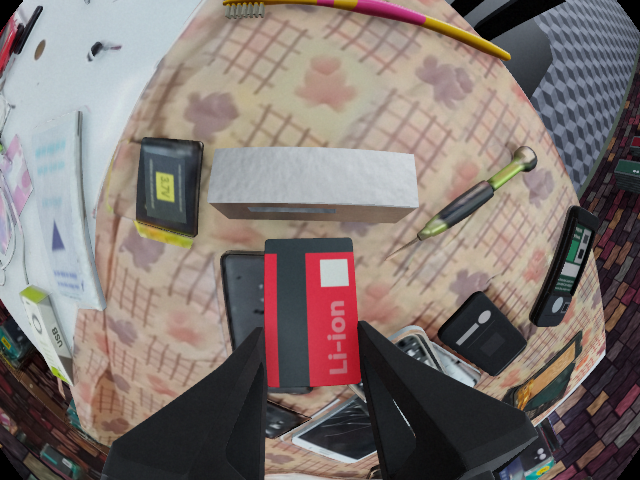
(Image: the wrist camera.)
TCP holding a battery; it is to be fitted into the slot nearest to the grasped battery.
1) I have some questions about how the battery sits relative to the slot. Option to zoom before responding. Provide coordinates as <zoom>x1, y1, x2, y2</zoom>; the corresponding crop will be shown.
<zoom>200, 180, 490, 470</zoom>
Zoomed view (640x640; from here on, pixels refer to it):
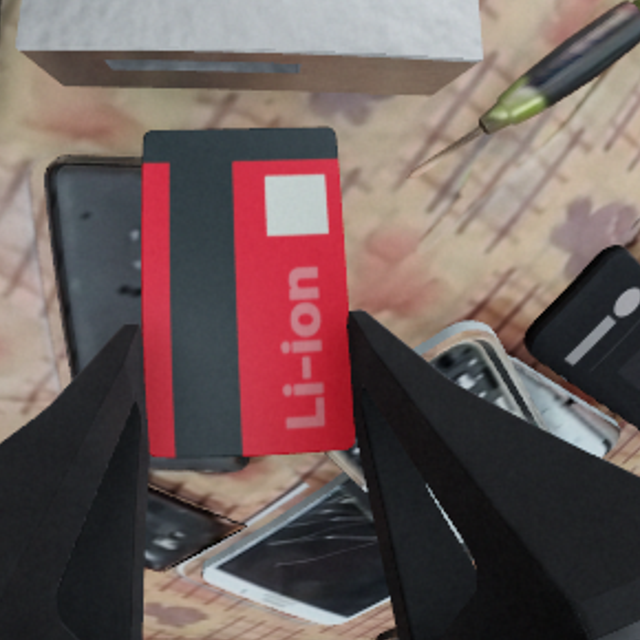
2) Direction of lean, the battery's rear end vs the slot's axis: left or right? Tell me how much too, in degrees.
3 degrees right
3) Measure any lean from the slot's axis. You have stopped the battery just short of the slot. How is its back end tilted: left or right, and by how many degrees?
Right, 3°
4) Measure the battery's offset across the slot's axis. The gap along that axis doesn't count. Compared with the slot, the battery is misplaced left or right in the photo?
Right
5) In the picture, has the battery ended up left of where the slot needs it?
No
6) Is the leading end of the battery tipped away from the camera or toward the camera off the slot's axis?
away
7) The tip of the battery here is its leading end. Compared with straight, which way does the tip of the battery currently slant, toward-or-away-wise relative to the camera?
Away from the camera
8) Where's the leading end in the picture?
(239, 132)
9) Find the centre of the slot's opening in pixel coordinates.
(202, 66)
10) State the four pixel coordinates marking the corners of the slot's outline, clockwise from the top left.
(103, 59), (302, 63), (298, 73), (111, 69)
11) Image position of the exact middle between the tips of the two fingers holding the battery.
(245, 343)
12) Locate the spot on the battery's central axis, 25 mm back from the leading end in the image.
(243, 254)
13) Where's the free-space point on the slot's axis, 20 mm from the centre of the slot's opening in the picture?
(199, 161)
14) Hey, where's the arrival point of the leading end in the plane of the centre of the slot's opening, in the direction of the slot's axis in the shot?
(241, 67)
